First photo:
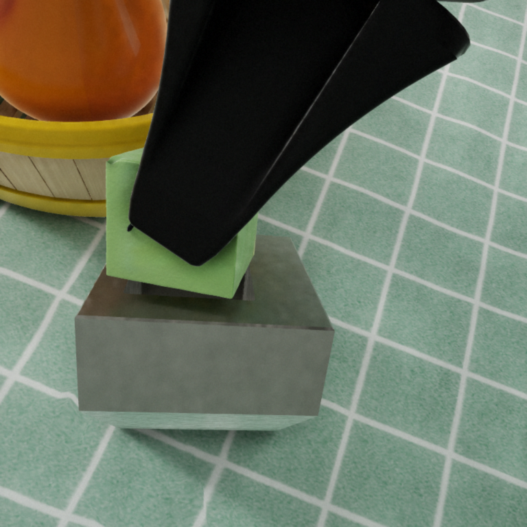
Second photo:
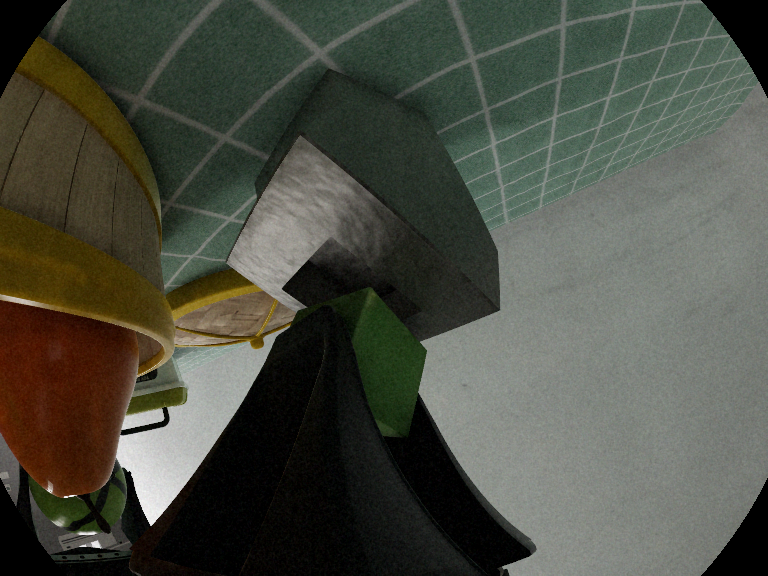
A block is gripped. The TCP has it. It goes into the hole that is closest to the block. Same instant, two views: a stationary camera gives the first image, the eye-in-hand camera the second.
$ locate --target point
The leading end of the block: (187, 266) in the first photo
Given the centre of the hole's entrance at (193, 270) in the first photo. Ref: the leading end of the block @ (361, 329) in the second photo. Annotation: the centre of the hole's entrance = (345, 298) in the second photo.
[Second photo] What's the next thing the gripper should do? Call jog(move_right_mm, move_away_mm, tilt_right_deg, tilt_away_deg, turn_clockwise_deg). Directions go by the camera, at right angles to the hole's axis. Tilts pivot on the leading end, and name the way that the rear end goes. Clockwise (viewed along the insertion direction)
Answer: jog(-8.8, -5.7, 1, 1, -14)
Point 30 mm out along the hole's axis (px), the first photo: (199, 178)
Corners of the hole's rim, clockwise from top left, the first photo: (142, 246), (247, 253), (256, 301), (122, 293)
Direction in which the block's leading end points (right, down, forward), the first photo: [-0.12, 0.93, 0.35]
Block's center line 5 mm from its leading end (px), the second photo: (357, 341)
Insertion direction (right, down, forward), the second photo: [0.24, -0.73, 0.64]
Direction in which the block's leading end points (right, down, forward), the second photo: [0.25, -0.71, 0.65]
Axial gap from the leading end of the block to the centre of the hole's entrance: 6 mm
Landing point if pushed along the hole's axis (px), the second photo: (366, 316)
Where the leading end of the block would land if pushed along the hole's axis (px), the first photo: (186, 284)
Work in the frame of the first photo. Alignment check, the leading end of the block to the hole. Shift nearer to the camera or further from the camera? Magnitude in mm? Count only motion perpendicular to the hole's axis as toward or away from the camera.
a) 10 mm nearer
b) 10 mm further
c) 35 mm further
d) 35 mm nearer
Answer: b
